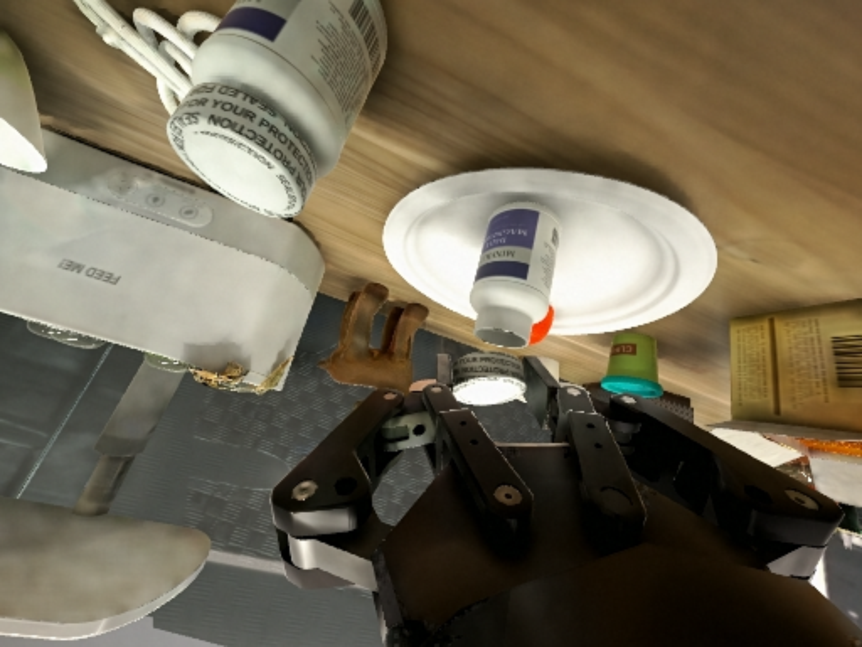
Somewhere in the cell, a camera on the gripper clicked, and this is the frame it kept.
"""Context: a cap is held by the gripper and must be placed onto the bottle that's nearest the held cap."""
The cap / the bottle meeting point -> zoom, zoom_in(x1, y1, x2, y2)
zoom_in(380, 270, 550, 440)
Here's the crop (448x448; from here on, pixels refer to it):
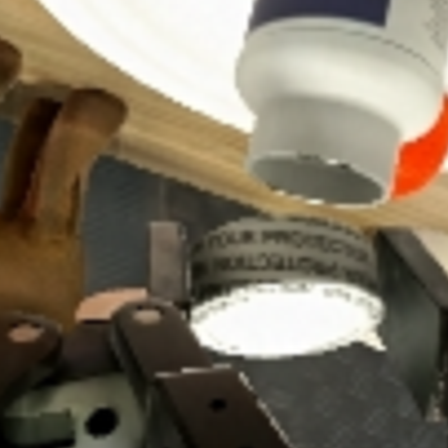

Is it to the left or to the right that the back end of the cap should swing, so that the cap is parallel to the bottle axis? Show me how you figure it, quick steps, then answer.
Leading end at [275, 255]
10 mm back along its center line: [280, 300]
If it were straight, that would be at [265, 302]
The difference has a component of 14.8 px to the right
At about 4.99 px/mm, that's 14.8 / 4.99 = 3.0 mm
Its back end leans asin(3.0 / 10) = 17° that way, so its leading end points to the left
So: Left

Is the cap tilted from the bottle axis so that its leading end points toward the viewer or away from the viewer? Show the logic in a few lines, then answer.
If it were straight, the cap would be seen about 78° from end-on
It's seen about 64° from end-on
Its back end leans 78 - 64 = 14° toward the viewer, so its leading end points away from the viewer
So: Away

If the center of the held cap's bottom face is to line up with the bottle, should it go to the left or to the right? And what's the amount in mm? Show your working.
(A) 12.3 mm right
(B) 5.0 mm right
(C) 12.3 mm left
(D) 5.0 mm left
Leading end at [275, 255], bottle at [315, 182]
Gap along the axis ≈ 18.7 mm
Pushed straight on, it lands at [293, 173]
Its miss has a component of 23.4 px to the left
Scale that way ≈ 4.69 px/mm
Offset = 23.4 / 4.69 = 5.0 mm
So: B
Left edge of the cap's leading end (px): [182, 258]
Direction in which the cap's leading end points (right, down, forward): [-0.01, -0.83, 0.56]
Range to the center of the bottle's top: 18.2 cm
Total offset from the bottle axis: 5.8 mm
